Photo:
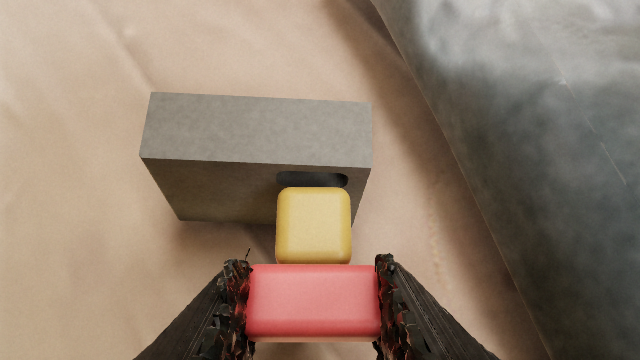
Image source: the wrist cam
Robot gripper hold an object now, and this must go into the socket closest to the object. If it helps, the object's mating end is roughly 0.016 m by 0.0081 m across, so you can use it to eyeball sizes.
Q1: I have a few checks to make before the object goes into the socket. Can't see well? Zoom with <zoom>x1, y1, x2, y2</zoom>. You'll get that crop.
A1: <zoom>180, 120, 420, 360</zoom>
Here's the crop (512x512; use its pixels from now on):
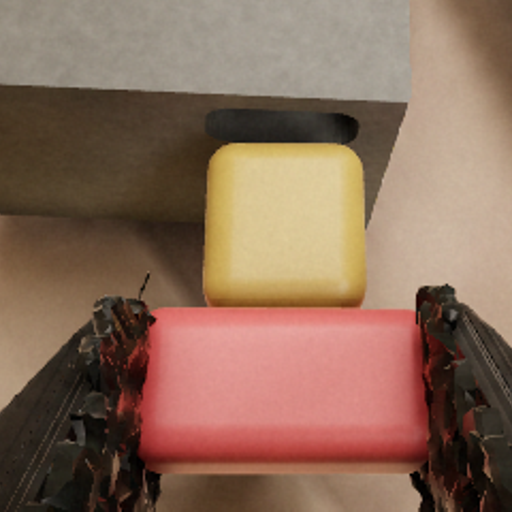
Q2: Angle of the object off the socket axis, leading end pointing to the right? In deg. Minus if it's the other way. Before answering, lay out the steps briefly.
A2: Leading end at (285, 150)
30 mm back along its center line: (285, 442)
If it were straight, that would be at (275, 446)
The difference has a component of 9.2 px to the right
At about 10.81 px/mm, that's 9.2 / 10.81 = 0.9 mm
Its rear end leans asin(0.9 / 30) = 2° that way, so its leading end points to the left
=> -2
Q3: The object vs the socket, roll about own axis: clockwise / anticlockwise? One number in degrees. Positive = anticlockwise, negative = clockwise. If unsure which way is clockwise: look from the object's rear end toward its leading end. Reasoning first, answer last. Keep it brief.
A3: Across its leading end, its midline runs from (213, 150) to (357, 151)
Matched to the socket, that would run from (213, 149) to (357, 152)
So it's rolled about 2° anticlockwise
=> 2
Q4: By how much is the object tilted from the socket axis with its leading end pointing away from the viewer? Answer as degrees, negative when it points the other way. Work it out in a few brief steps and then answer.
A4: Leading end at (285, 150)
30 mm back along its center line: (285, 442)
If it were straight, that would be at (275, 446)
The difference has a component of 3.1 px toward the viewer
At about 1.53 px/mm, that's 3.1 / 1.53 = 2.0 mm
Its rear end leans asin(2.0 / 30) = 4° that way, so its leading end points away from the viewer
=> 4
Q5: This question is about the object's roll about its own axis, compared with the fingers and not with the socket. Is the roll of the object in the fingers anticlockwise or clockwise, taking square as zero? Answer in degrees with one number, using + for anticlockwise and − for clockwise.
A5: -1
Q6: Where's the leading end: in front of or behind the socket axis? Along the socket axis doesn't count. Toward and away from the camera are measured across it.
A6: in front
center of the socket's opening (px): (281, 127)
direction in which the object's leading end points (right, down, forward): [-0.01, -0.88, 0.47]
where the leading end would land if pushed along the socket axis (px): (286, 121)
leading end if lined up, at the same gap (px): (280, 157)
